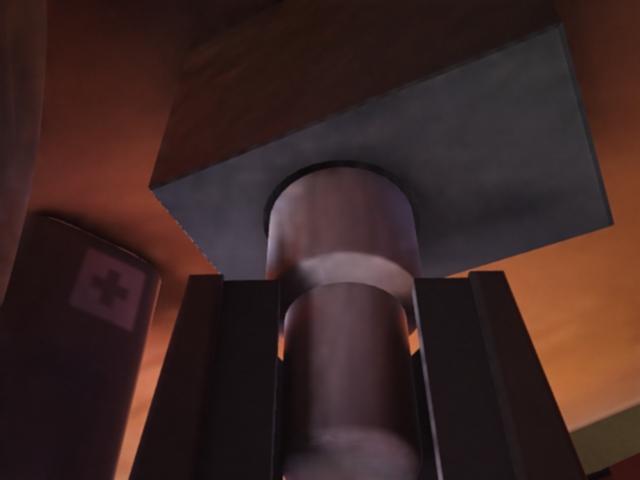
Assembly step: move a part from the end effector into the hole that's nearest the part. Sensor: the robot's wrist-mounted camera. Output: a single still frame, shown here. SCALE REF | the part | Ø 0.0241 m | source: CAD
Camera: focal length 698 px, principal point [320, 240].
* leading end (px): [341, 221]
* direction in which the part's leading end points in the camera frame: [-0.01, -0.69, 0.72]

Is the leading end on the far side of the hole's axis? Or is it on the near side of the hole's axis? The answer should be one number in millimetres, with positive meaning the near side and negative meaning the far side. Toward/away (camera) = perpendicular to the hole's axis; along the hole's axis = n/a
1.8

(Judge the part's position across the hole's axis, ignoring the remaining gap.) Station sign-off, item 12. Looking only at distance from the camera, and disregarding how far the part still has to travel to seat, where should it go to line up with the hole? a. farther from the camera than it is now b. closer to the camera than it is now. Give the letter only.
a
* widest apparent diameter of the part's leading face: 143 px
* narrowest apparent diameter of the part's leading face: 105 px

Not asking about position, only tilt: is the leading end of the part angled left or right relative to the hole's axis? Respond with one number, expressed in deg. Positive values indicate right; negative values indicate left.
-1

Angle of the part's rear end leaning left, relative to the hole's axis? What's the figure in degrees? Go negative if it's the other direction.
-1
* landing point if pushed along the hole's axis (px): [341, 215]
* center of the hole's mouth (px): [341, 223]
